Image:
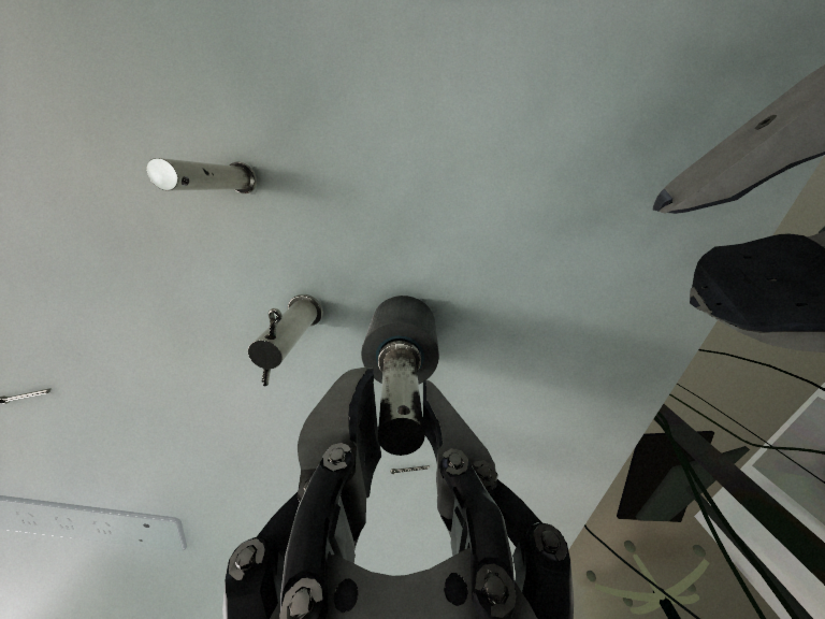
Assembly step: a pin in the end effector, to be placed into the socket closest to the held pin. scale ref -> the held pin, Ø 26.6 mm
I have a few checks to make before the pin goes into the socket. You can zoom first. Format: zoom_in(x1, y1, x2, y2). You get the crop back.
zoom_in(290, 300, 480, 490)
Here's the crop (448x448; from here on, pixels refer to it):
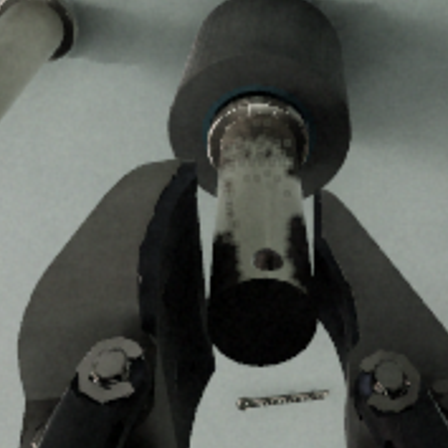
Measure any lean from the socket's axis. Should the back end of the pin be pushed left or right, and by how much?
Left, 4°
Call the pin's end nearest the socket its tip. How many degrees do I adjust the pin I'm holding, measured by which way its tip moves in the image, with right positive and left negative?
4°
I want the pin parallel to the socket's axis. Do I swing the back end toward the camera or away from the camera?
Away
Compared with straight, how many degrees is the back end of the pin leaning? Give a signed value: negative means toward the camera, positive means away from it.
-5°
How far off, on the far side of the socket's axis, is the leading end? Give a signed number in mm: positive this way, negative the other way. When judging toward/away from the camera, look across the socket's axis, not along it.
-1.8
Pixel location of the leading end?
[258, 140]
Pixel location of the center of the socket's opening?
[259, 135]
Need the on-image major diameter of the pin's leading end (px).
101
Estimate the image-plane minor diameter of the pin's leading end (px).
89
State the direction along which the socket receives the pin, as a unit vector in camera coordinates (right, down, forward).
[0.02, -0.40, 0.92]
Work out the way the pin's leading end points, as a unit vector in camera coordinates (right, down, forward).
[-0.05, -0.33, 0.94]
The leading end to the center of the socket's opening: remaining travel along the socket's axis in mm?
5.5 mm
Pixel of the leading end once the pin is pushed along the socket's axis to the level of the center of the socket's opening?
[259, 129]
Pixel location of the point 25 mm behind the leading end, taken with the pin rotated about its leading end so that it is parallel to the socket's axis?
[251, 201]
